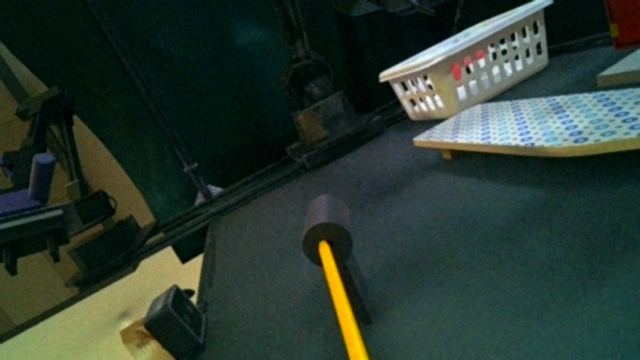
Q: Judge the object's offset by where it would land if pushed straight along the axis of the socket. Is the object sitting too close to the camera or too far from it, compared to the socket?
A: Too close
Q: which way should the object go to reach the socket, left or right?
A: right
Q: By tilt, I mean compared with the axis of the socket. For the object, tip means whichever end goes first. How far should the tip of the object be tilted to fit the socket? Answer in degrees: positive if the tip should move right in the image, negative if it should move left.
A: +10°
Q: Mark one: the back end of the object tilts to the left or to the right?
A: right
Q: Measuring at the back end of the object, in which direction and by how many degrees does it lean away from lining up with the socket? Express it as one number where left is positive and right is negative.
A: -10°
